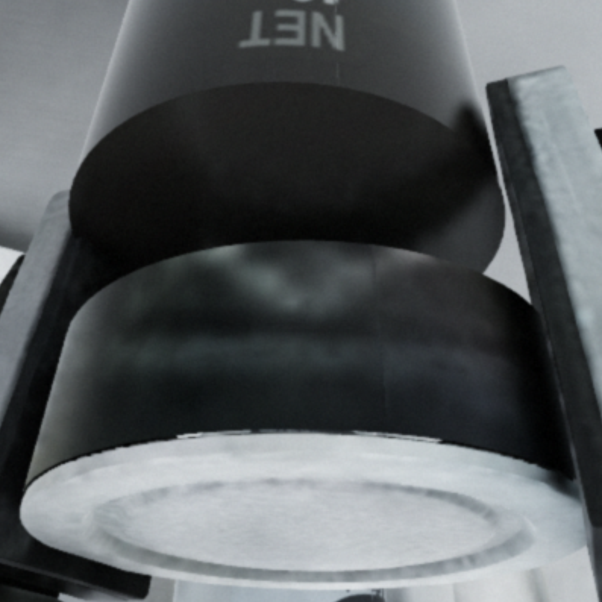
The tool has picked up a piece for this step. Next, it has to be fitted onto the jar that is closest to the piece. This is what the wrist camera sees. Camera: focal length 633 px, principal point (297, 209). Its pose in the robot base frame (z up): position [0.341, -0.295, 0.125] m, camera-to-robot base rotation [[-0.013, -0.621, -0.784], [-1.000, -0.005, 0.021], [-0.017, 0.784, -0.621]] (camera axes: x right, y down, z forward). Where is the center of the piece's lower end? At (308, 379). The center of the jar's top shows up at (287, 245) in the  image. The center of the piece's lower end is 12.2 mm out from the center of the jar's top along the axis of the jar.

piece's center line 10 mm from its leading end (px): (306, 502)
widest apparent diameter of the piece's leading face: 489 px
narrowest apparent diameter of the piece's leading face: 215 px
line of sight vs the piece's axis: 66°
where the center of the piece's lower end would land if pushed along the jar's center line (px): (308, 260)
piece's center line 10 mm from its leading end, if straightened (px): (307, 503)

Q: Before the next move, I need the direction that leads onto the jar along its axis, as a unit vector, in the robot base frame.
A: [0.00, 0.00, -1.00]

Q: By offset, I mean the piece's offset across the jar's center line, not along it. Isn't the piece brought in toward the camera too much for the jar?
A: No

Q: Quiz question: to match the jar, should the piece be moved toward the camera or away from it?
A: Toward it

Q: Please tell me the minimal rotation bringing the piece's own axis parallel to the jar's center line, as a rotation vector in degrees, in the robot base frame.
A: [0, -1, 0]

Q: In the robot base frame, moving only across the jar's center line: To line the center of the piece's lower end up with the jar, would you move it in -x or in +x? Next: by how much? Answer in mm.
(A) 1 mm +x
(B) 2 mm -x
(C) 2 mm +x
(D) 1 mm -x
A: C

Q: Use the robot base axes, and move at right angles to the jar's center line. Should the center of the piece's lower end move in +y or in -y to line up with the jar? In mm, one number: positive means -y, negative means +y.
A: -2

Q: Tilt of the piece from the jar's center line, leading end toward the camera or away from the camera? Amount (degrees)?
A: away, 1°

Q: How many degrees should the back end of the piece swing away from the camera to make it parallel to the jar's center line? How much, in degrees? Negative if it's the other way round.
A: 1
